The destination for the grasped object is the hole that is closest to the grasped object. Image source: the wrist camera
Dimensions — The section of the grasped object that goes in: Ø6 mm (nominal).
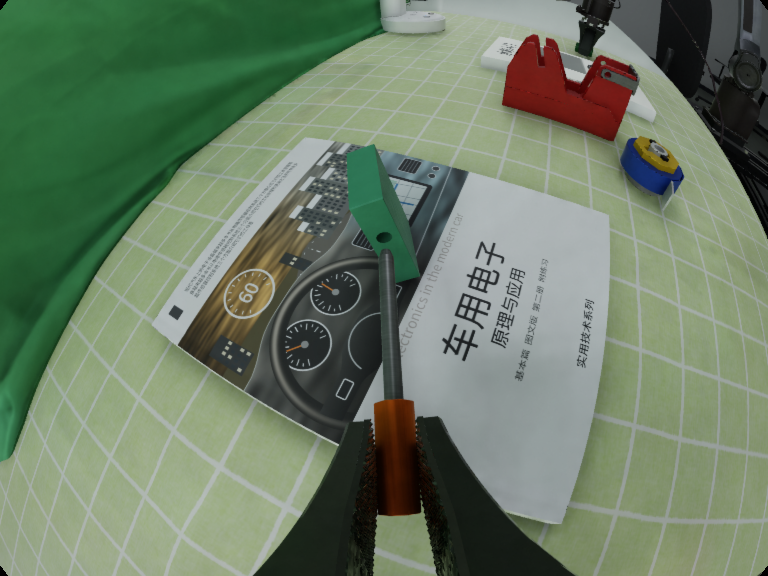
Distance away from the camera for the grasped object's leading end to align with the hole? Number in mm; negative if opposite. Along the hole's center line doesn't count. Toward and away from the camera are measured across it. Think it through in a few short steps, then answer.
Leading end at (385, 251), hole at (384, 237)
Gap along the axis ≈ 9.1 mm
Pushed straight in, it lands at (383, 235)
Its miss has a component of 2.7 px nearer to the camera
Scale that way ≈ 1.6 px/mm
Offset = 2.7 / 1.6 = 1.7 mm
Answer: 1.7

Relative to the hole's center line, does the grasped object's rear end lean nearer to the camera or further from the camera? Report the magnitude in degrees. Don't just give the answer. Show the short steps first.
Leading end at (385, 251)
50 mm back along its center line: (392, 373)
If it were straight, that would be at (402, 373)
The difference has a component of 1.0 px nearer to the camera
At about 0.94 px/mm, that's 1.0 / 0.94 = 1.1 mm
Its rear end leans asin(1.1 / 50) = 1° that way, so its leading end points further from the camera
Answer: Nearer, 1°

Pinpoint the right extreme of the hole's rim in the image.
(392, 236)

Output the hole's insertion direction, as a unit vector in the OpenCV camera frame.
[-0.11, -0.83, 0.54]

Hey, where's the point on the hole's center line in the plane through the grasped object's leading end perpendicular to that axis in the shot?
(386, 254)

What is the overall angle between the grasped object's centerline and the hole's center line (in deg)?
4°
